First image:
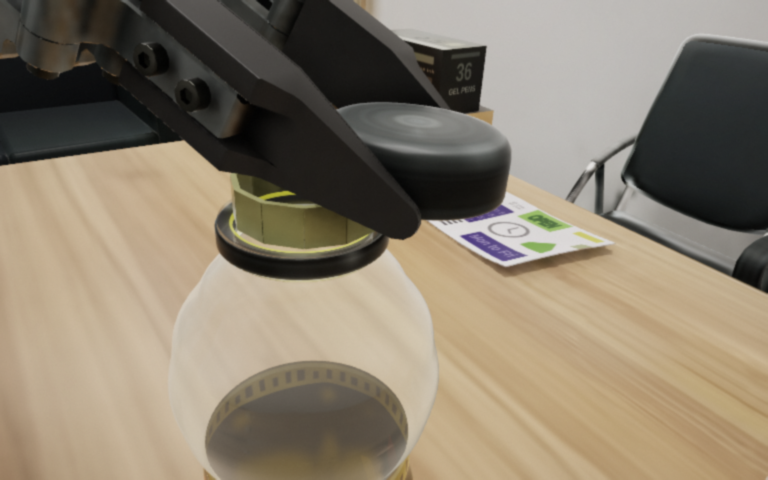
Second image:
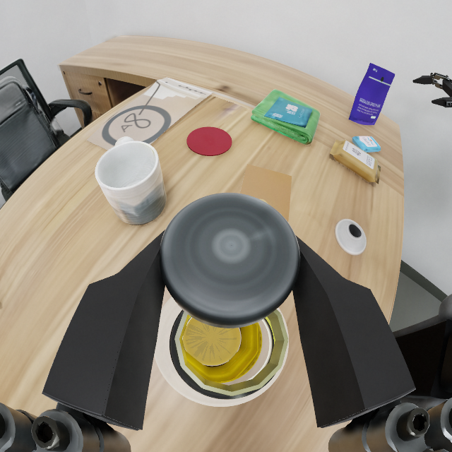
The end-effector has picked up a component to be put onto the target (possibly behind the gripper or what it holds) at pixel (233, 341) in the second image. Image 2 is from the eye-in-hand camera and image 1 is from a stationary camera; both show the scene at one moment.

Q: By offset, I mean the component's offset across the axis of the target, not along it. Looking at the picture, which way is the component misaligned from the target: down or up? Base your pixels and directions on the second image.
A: Up

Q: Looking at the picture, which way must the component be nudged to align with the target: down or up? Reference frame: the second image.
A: Down

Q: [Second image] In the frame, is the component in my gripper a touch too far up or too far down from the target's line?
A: up

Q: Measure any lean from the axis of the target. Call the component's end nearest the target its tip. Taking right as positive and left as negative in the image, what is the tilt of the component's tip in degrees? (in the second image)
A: 3°

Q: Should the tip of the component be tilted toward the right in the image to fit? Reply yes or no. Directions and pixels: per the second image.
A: no

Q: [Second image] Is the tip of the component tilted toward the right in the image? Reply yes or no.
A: yes

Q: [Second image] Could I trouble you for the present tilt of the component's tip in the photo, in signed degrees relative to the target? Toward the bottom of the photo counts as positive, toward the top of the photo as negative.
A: +2°

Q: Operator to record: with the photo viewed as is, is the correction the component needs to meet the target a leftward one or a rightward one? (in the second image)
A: Rightward

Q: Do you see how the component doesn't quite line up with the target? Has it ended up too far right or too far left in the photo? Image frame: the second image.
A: It's ended up too far left.

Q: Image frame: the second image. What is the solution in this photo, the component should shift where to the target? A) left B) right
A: B
